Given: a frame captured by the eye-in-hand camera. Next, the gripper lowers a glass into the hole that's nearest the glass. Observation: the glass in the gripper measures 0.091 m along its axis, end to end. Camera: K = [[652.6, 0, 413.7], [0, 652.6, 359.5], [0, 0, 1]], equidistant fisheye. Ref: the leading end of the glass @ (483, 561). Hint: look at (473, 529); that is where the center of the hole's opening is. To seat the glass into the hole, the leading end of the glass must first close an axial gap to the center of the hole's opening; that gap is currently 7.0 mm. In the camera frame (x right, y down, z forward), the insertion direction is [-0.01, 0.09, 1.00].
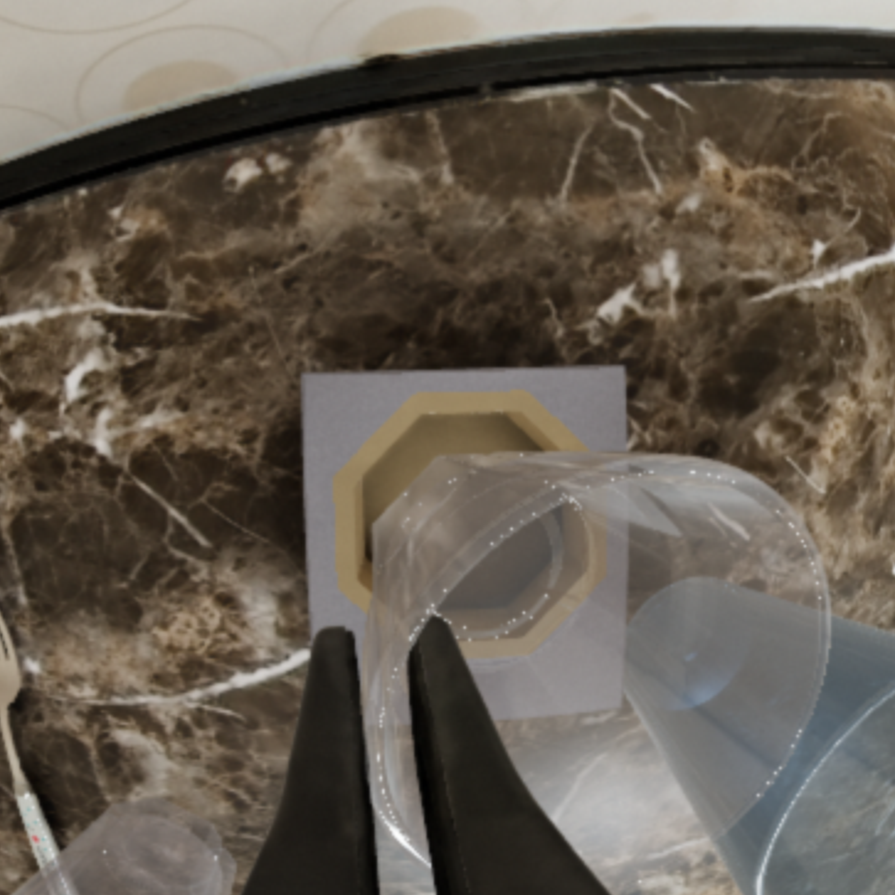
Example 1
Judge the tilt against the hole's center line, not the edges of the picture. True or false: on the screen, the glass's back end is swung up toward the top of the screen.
False

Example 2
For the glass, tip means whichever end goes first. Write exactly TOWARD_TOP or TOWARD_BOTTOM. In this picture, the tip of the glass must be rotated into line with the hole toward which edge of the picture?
TOWARD_BOTTOM

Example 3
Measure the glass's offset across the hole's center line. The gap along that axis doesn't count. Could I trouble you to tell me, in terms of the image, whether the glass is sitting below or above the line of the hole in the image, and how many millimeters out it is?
Below, 8 mm

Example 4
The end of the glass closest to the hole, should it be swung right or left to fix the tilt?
It should be swung right.

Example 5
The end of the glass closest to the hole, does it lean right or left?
It leans left.

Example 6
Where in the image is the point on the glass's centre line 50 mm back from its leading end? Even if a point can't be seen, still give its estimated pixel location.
(546, 628)

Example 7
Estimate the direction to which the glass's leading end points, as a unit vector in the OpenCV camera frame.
[-0.16, 0.01, 0.99]

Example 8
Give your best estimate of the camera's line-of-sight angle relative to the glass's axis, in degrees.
23°

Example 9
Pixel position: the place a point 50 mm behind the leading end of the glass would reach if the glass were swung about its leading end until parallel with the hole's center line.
(510, 613)

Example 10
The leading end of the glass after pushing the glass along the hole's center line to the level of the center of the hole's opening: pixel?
(480, 556)

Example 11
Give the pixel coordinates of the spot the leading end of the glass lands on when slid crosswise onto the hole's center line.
(476, 534)
